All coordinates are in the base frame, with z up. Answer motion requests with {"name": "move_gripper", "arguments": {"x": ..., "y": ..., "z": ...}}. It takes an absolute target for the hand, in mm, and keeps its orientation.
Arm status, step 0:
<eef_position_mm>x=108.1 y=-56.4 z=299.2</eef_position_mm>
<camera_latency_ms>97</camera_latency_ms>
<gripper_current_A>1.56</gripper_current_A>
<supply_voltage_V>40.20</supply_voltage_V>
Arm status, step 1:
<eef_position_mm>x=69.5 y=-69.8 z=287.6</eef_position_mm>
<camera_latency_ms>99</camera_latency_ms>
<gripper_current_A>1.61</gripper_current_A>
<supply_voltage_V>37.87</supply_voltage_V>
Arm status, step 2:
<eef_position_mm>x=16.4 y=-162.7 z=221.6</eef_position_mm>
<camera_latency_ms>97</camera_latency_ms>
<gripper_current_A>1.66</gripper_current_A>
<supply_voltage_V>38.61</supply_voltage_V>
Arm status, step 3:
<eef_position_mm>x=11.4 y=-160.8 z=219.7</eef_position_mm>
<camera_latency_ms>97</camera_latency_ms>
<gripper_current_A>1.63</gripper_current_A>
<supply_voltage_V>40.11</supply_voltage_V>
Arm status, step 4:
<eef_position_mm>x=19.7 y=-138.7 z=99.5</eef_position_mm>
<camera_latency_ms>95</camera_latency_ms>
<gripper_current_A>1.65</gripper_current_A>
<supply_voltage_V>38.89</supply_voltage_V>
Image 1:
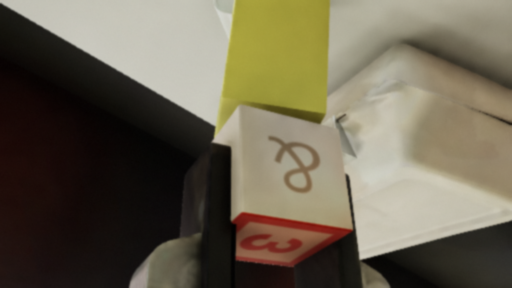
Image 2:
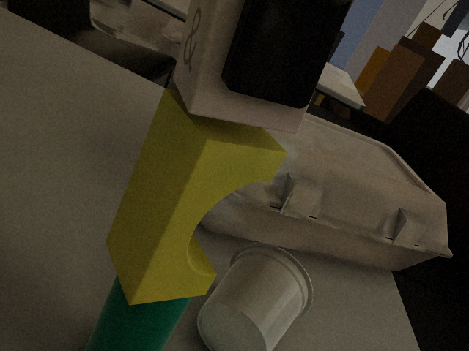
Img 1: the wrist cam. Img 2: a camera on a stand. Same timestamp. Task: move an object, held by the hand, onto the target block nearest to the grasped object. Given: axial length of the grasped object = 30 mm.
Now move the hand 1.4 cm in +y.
{"name": "move_gripper", "arguments": {"x": 19.7, "y": -124.7, "z": 99.5}}

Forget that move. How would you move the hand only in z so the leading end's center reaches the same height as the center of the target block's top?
{"name": "move_gripper", "arguments": {"x": 19.7, "y": -138.7, "z": 95.1}}

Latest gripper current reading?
1.65 A
